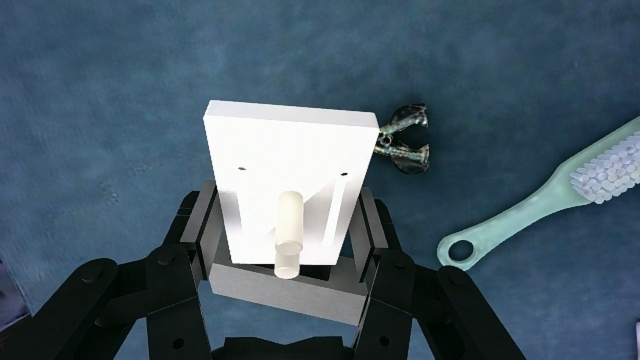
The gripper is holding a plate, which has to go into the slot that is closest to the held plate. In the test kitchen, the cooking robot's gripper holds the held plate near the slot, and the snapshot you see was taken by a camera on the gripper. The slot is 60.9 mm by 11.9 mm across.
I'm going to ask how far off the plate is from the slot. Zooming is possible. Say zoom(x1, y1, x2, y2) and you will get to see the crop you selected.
zoom(170, 30, 500, 360)
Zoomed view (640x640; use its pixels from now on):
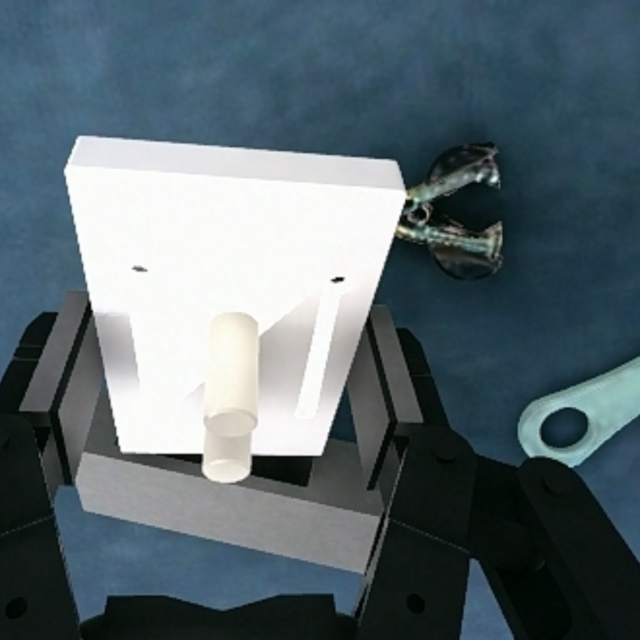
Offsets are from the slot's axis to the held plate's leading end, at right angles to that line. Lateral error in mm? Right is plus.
2.4 mm
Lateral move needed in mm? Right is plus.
-2.4 mm
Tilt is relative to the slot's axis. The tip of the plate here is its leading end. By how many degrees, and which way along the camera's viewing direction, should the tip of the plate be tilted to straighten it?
5° toward the camera
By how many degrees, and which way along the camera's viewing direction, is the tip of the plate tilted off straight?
5° away from the camera
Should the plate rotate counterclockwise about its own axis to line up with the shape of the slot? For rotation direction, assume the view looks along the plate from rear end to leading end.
no
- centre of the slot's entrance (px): (215, 449)
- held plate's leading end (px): (223, 439)
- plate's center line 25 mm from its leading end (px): (226, 393)
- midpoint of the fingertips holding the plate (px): (231, 332)
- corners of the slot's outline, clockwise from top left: (128, 413), (315, 453), (309, 488), (112, 445)
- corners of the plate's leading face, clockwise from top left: (126, 421), (319, 426), (321, 456), (120, 453)
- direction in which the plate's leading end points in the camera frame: [-0.12, 0.69, 0.72]
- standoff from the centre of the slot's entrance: 5.6 mm
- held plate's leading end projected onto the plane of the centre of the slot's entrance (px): (223, 449)
